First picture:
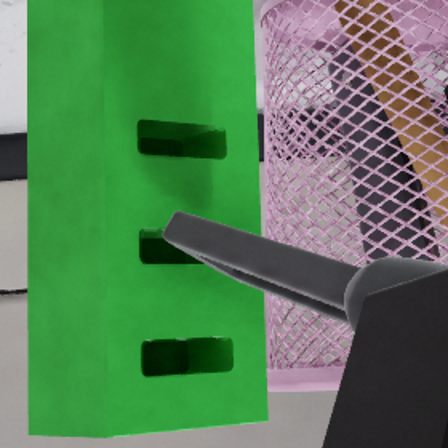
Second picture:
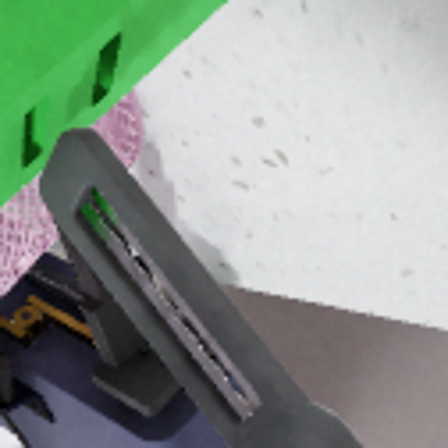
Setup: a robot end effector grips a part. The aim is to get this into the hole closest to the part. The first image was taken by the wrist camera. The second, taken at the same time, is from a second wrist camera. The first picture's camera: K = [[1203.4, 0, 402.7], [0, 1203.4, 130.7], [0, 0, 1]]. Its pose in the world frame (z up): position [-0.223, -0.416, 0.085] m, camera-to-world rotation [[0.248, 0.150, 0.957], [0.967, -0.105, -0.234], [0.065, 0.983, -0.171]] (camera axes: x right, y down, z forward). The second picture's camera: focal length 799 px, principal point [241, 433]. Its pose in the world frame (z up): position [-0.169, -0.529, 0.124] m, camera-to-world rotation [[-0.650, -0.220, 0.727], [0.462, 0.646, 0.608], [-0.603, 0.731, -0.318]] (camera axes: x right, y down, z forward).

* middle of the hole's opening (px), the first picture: [185, 246]
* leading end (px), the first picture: [200, 243]
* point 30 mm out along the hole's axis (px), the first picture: [294, 225]
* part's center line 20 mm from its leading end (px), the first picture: [257, 263]
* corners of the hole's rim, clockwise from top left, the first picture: [138, 227], [229, 229], [230, 264], [139, 264]
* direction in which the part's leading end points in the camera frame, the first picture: [-0.55, -0.07, 0.83]
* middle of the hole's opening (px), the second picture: [35, 134]
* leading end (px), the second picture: [58, 154]
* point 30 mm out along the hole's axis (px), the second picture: [175, 258]
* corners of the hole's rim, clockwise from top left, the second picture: [23, 115], [49, 92], [45, 150], [22, 171]
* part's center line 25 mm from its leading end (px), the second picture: [149, 271]
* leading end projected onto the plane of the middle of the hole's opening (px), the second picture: [35, 133]
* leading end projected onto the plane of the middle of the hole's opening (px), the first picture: [185, 246]

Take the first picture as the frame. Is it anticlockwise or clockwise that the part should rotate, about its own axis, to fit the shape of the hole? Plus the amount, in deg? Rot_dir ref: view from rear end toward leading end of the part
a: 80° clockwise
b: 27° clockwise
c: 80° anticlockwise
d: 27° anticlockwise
d

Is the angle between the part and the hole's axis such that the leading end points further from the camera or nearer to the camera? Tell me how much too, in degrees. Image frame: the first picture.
10° further

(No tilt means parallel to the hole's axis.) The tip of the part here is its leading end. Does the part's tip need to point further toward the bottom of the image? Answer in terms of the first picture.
Yes

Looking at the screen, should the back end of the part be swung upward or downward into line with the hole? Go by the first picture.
upward

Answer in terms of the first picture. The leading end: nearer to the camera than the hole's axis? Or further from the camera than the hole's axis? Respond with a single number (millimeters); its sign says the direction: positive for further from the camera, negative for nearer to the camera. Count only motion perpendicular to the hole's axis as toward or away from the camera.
-0.1

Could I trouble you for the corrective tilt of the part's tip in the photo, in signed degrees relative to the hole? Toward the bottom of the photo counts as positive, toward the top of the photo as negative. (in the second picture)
+10°

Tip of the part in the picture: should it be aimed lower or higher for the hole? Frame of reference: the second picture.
lower
